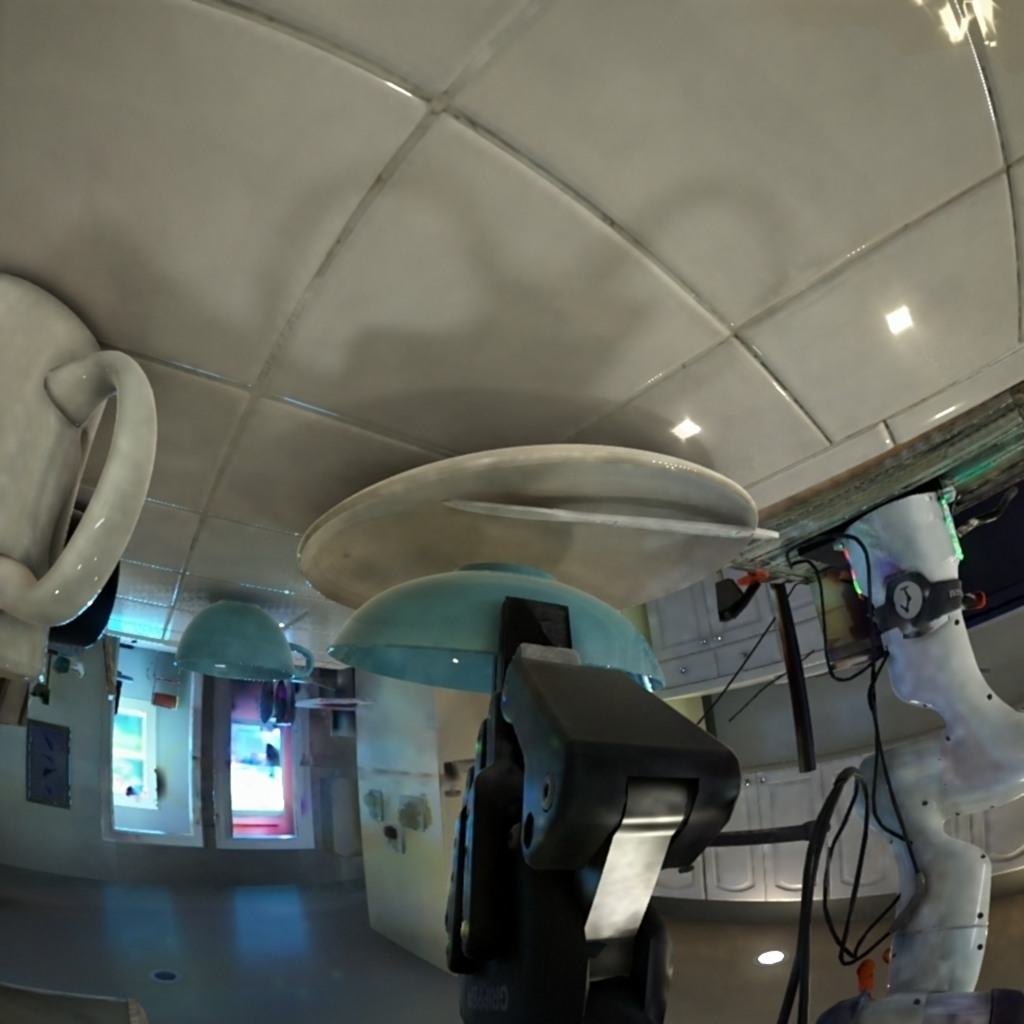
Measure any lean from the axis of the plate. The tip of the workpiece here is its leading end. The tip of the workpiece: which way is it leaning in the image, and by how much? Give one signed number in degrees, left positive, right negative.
-9°
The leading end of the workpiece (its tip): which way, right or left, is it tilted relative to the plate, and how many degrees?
Right, 9°
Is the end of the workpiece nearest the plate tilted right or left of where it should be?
right
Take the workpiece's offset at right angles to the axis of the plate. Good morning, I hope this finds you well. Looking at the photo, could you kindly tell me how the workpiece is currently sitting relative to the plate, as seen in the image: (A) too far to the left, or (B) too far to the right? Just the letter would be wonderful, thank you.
A
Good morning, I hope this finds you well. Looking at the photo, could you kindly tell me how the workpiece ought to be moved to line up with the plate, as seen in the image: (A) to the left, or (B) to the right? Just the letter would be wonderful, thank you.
B
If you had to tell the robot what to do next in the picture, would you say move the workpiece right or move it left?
I'd say move it right.
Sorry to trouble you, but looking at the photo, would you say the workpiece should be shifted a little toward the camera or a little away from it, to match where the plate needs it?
away
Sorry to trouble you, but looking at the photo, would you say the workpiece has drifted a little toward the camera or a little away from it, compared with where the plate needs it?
toward
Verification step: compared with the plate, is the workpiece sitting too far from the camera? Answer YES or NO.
NO
